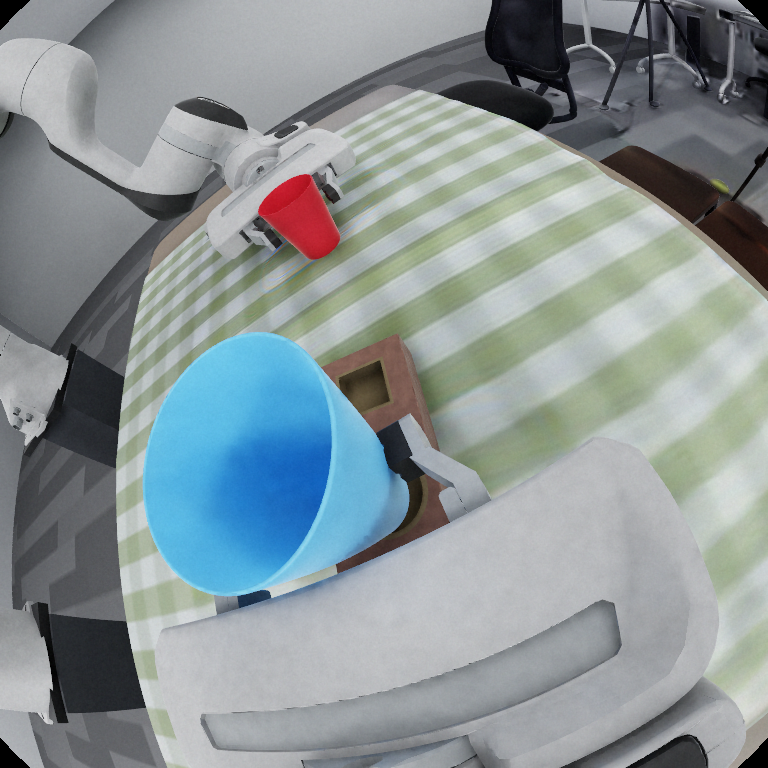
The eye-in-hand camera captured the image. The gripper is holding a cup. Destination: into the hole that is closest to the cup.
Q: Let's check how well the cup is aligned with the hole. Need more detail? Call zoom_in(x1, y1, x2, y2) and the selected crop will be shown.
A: zoom_in(90, 280, 430, 620)
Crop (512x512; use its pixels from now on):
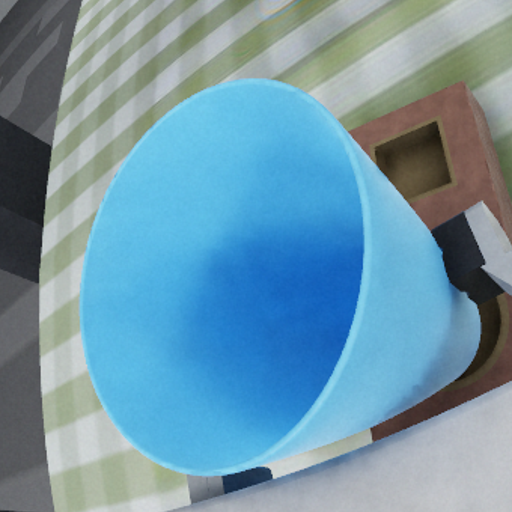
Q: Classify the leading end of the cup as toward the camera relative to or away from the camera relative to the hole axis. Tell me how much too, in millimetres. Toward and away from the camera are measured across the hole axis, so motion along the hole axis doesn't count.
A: Toward, 3.3 mm
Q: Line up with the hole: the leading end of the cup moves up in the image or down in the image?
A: Up
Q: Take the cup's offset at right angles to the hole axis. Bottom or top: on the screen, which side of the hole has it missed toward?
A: bottom
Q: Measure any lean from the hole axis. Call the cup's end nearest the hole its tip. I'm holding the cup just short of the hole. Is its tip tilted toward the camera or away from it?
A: Away from the camera.
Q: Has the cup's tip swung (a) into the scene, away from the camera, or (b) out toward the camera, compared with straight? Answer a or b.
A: a
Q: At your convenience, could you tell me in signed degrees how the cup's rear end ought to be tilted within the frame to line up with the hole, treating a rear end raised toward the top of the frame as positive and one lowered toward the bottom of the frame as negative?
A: +3°
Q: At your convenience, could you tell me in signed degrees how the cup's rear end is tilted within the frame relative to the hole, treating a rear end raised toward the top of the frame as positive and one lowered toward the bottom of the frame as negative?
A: -3°
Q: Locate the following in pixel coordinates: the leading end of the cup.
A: (423, 330)
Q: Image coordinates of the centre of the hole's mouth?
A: (442, 323)
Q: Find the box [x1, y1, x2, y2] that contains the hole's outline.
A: [389, 265, 500, 383]
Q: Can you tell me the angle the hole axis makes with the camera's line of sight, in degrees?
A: 25°
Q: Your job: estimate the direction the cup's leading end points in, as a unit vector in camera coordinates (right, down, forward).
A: [0.35, 0.38, 0.86]
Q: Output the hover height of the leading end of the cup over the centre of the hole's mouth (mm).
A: 19.3 mm
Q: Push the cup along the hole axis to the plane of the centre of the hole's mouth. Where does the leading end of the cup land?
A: (445, 338)
